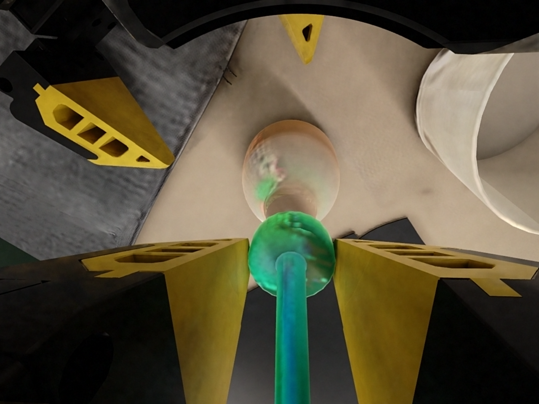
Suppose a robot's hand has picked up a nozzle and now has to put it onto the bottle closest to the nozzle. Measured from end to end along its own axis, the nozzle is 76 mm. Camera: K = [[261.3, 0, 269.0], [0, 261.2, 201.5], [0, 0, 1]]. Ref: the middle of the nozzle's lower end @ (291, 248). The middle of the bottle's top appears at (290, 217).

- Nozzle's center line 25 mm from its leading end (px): (290, 286)
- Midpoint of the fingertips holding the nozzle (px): (291, 254)
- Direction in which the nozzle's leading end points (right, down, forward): [0.09, -0.30, 0.95]
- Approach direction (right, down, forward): [0.07, -0.43, 0.90]
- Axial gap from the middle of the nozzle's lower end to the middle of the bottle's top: 25 mm
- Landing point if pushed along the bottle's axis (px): (291, 217)

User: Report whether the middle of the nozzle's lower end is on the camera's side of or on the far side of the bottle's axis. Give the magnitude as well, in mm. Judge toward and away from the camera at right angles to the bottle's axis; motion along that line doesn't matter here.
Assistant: 0 mm

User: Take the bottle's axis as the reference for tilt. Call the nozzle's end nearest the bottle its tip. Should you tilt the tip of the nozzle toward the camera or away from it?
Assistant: toward

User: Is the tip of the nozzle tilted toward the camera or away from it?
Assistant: away
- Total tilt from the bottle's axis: 8°
